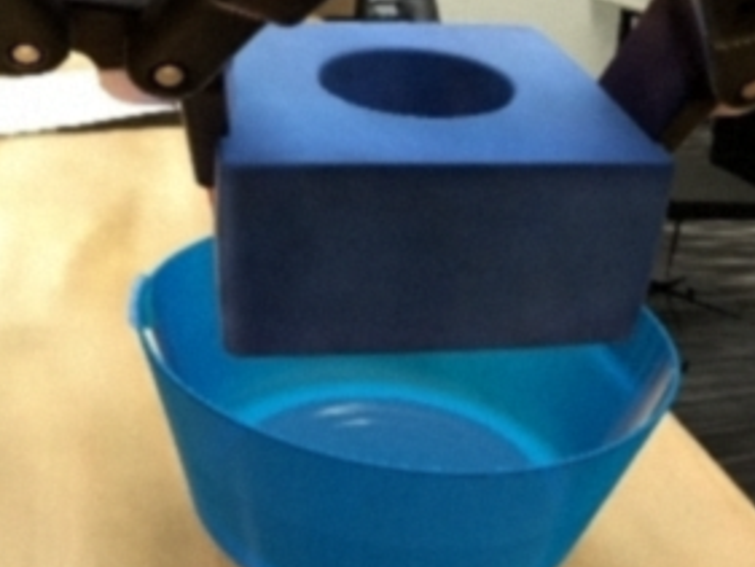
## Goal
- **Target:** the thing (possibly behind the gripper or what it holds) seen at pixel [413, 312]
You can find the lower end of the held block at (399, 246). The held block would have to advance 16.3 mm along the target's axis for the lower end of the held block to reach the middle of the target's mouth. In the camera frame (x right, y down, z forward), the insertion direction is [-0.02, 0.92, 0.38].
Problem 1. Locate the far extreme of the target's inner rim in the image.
(421, 223)

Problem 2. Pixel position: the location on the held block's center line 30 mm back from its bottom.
(410, 111)

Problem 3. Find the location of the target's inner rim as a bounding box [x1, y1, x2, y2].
[150, 220, 673, 469]

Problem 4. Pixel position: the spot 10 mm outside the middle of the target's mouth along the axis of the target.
(418, 270)

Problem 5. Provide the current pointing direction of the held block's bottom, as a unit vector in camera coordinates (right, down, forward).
[0.02, 0.86, 0.51]

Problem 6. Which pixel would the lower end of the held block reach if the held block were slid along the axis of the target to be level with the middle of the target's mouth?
(391, 316)

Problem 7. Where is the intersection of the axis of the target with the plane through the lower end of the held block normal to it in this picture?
(421, 243)

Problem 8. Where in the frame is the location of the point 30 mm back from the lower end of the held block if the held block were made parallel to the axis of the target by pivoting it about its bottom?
(412, 105)

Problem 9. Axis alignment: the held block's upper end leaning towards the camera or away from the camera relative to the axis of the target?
towards

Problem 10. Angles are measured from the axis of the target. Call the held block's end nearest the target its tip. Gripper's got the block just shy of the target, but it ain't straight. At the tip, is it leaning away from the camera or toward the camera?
Away

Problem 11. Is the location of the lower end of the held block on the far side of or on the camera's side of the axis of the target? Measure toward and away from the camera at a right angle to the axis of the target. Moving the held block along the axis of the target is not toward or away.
camera's side

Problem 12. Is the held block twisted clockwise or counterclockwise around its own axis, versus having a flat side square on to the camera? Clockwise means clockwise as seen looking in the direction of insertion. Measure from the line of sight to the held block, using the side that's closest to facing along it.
counterclockwise

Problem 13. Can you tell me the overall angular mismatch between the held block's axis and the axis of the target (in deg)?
9°
